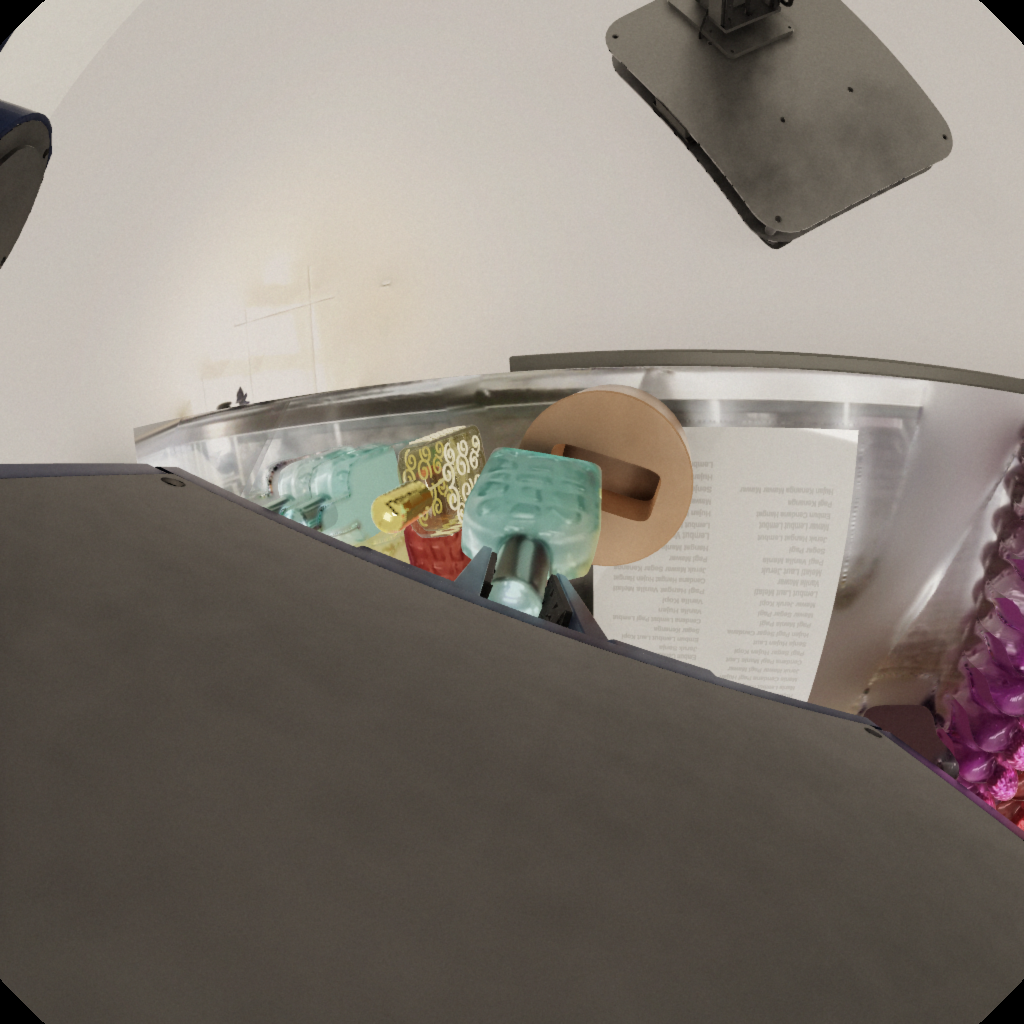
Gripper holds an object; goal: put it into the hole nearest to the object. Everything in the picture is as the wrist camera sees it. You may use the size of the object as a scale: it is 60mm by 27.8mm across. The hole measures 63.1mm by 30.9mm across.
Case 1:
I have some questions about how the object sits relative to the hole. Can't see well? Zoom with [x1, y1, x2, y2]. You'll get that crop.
[380, 310, 760, 690]
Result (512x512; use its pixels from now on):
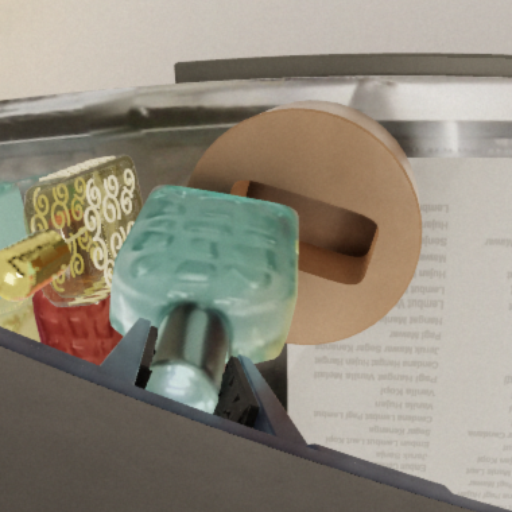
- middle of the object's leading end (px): [221, 223]
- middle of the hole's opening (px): [298, 232]
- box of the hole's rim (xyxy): [217, 174, 383, 290]
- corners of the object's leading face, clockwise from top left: [152, 180], [300, 206], [287, 265], [146, 240]
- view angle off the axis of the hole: 18°
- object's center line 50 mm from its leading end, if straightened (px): [181, 260]
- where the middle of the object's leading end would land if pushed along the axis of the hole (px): [227, 217]
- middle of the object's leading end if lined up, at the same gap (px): [294, 238]

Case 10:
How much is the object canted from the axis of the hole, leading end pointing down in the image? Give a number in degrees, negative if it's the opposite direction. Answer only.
-10

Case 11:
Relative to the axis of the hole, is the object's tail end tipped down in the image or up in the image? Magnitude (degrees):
down, 10°

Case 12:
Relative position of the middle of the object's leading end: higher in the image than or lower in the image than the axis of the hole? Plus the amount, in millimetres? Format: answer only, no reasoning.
higher, 3 mm

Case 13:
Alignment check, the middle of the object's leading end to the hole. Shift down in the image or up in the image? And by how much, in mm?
down, 3 mm

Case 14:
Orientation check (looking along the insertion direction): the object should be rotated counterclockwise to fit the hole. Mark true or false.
False

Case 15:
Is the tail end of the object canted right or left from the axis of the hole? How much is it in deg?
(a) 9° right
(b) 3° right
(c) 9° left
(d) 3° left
a

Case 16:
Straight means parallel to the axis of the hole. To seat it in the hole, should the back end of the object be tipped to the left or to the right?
left
